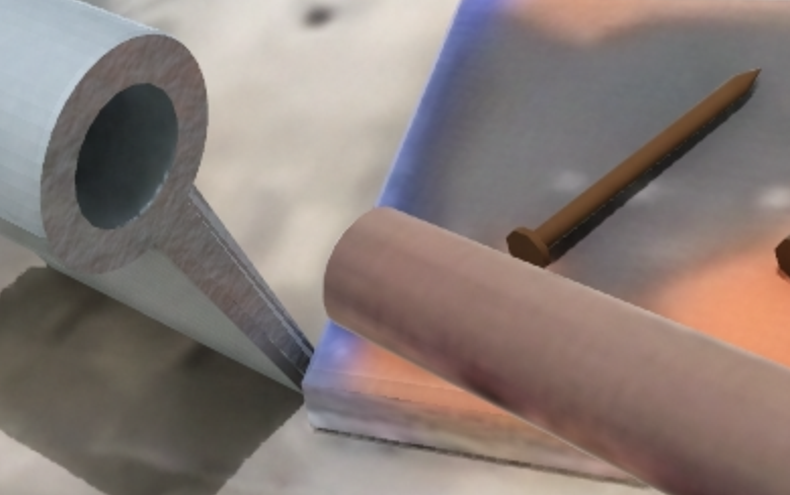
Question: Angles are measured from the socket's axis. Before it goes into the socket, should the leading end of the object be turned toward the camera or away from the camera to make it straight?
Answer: toward

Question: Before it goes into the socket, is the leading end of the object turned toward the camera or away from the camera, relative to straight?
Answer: away

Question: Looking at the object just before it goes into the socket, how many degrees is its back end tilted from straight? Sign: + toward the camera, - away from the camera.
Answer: +4°
